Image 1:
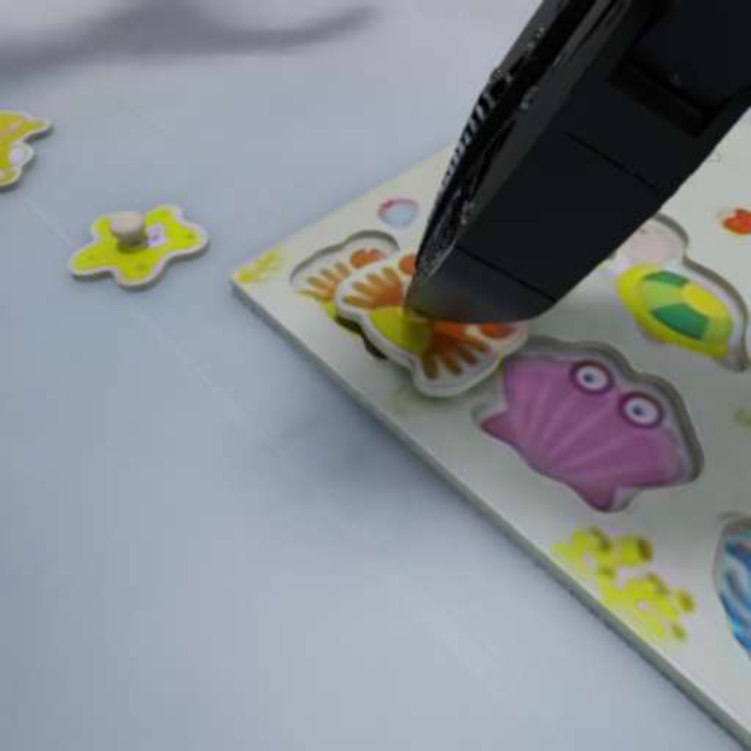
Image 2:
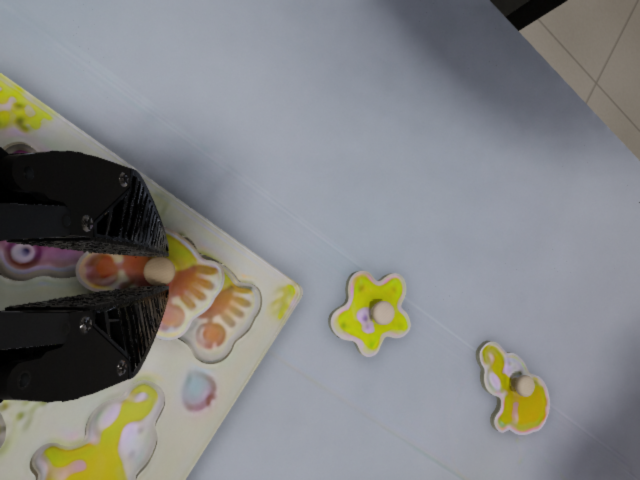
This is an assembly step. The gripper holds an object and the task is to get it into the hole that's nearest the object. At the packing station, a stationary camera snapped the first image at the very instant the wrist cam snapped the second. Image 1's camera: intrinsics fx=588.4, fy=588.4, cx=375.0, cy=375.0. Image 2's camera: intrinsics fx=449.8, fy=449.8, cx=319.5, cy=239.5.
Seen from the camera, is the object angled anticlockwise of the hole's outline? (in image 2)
No
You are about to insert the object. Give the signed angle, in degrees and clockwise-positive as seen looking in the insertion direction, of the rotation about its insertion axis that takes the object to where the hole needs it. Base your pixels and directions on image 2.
-2°
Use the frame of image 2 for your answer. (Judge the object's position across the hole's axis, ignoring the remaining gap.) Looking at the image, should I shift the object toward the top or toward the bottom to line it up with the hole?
Shift it toward the bottom of the image.
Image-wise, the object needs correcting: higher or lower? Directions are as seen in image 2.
Lower
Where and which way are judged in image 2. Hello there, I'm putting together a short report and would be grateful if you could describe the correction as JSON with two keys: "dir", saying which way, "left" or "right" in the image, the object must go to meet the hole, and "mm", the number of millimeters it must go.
{"dir": "right", "mm": 19}
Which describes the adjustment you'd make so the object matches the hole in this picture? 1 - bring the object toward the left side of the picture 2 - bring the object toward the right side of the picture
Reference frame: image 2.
2
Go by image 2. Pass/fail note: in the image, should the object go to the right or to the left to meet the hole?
To the right
